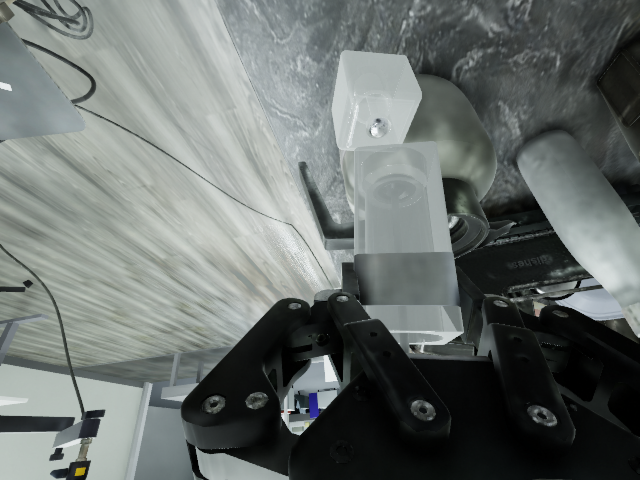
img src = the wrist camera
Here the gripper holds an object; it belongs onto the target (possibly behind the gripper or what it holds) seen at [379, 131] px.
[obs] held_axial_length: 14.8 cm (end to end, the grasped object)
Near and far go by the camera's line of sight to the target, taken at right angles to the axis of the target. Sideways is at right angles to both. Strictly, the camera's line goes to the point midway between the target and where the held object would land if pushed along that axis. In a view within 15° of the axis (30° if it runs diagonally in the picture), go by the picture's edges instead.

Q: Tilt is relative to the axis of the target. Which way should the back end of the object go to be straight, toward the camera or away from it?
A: Toward the camera, by 5°.

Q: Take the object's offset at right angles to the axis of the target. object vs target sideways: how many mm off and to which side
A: 2 mm, right

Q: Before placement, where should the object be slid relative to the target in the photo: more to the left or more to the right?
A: It should be slid more to the left.

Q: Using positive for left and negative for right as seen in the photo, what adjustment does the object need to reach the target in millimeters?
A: +2 mm

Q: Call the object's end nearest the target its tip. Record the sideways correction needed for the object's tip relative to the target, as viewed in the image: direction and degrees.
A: Left, 9°

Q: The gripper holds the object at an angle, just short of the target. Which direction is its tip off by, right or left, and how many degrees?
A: Right, 9 degrees

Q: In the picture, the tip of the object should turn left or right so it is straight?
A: left

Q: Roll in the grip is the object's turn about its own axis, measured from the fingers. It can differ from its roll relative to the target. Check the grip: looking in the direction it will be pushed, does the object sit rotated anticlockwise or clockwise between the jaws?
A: It sits rotated anticlockwise between the jaws.

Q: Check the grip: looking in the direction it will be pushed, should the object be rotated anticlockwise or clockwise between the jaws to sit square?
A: It should be rotated clockwise between the jaws.

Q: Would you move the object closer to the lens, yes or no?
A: Yes

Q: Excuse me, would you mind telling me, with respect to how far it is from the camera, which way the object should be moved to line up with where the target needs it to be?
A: Nearer the camera
